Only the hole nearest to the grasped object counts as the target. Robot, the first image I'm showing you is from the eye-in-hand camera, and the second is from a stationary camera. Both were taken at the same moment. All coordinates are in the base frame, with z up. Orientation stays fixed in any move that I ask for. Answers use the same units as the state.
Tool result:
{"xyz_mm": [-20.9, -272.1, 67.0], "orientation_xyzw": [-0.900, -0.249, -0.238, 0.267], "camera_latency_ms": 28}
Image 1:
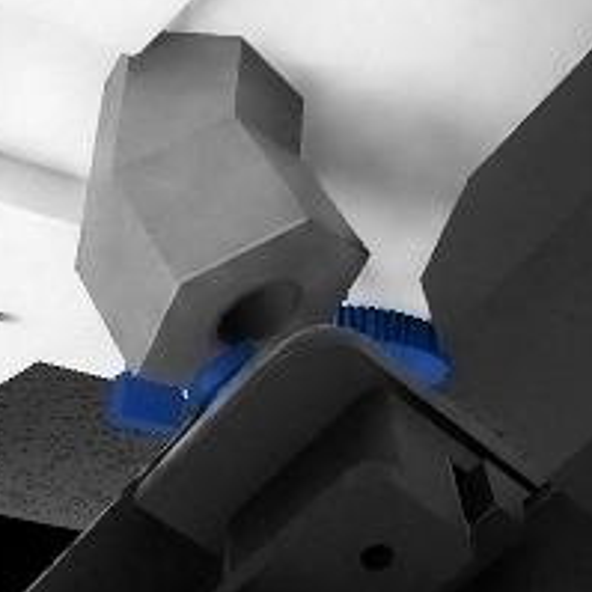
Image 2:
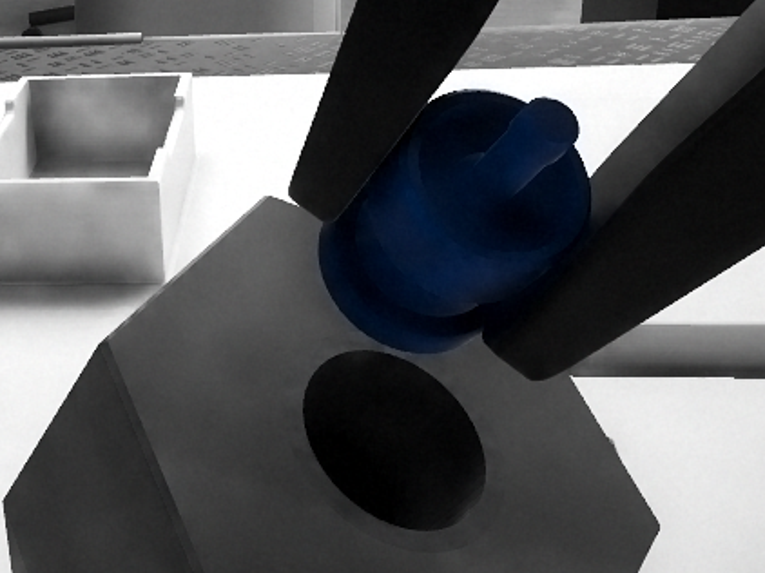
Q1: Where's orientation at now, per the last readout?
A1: [-0.900, -0.249, -0.238, 0.267]

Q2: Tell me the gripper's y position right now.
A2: -272.1 mm

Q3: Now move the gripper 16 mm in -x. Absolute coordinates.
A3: [-36.9, -272.1, 67.0]
